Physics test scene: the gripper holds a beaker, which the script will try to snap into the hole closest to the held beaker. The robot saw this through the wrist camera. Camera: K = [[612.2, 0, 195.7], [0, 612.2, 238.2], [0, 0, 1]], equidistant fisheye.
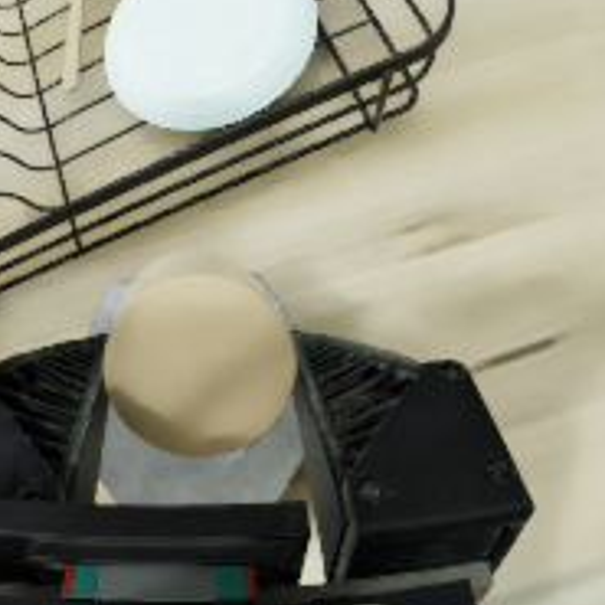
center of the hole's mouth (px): (194, 404)
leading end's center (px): (195, 323)
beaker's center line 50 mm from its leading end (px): (199, 364)
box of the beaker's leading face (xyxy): [120, 249, 269, 393]
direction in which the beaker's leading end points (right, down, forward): [-0.03, -0.11, 0.99]
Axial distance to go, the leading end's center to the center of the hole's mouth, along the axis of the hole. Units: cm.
Unclear when looking along the axis: roughly 0.50 to 3.20 cm. A side view would settle it.
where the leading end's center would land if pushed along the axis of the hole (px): (194, 320)
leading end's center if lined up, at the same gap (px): (194, 412)
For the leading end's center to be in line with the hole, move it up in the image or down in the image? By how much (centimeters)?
down, 3.52 cm
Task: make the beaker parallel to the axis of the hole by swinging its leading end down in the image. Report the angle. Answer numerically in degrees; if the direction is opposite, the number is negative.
8
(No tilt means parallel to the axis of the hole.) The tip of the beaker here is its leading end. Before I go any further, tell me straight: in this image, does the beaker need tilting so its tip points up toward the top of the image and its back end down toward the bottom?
No
